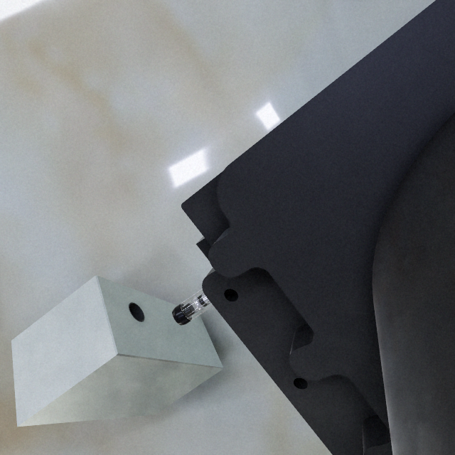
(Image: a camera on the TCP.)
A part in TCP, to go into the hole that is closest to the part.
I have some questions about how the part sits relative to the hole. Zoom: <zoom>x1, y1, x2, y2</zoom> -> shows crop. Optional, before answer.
<zoom>110, 270, 230, 390</zoom>
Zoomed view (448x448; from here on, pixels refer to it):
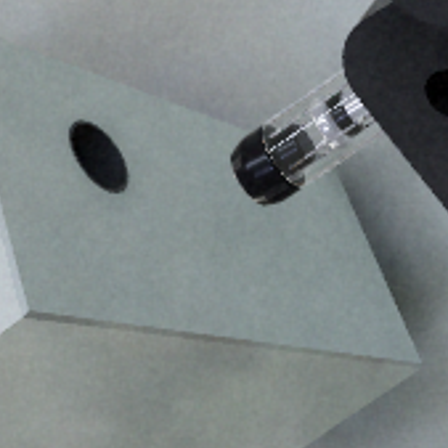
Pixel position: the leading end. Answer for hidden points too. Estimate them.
(249, 178)
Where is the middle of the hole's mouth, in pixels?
(99, 156)
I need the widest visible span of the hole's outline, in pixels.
76
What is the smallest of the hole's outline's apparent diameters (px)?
38
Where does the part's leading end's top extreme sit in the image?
(229, 148)
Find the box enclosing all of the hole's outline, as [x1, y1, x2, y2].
[72, 123, 125, 189]
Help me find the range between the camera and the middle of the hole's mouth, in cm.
16.4 cm
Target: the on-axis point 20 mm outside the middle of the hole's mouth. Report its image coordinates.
(225, 63)
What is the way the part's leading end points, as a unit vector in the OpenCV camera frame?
[-0.81, 0.57, 0.11]
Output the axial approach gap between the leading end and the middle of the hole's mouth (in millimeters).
16.7
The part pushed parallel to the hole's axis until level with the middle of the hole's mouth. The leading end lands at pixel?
(138, 258)
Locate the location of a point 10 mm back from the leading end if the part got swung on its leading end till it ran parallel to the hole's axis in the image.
(317, 129)
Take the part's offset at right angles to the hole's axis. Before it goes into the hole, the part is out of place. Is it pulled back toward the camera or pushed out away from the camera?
Pulled back
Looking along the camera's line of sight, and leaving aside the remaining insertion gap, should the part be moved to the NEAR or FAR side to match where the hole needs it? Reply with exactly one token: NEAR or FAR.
FAR
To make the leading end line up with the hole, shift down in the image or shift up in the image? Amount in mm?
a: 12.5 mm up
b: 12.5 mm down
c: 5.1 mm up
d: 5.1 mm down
a
